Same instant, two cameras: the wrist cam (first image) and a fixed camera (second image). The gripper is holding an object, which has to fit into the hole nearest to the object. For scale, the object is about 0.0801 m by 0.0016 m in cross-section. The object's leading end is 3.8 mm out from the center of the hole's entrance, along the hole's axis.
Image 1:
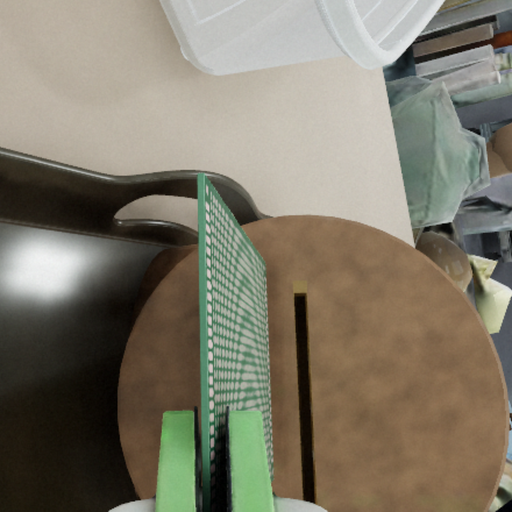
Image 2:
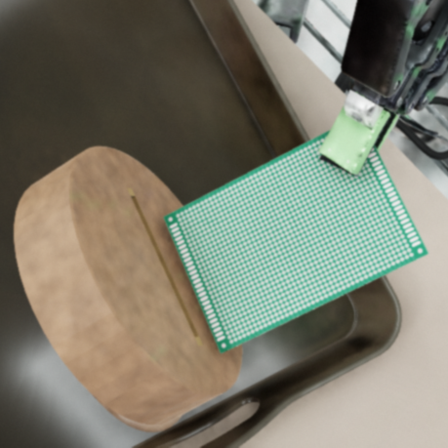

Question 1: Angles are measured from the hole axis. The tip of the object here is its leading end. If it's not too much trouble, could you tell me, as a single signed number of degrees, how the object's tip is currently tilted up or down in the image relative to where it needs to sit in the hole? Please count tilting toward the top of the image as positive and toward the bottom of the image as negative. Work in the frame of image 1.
-2°

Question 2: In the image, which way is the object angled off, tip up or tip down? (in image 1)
Tip down

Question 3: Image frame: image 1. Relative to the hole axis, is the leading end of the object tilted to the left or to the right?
right

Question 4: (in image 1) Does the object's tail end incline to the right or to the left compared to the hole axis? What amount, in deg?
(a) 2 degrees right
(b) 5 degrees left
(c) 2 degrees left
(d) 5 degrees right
b

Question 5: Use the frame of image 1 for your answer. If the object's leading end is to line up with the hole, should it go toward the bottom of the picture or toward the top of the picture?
down
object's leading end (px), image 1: (267,367)
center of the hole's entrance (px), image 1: (305,403)
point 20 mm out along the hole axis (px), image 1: (307,407)
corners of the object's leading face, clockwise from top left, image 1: (261,263), (265,263), (274,479), (269,479)
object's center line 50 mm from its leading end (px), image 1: (249,364)
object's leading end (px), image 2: (191,283)
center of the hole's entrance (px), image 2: (164,264)
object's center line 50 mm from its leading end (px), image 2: (273,243)
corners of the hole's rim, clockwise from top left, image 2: (130,195), (135,196), (199,336), (194,337)
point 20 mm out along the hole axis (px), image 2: (194,246)
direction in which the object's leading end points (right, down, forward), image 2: [-0.87, 0.45, 0.18]
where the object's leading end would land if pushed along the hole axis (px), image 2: (186,287)
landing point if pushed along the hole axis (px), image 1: (267,367)
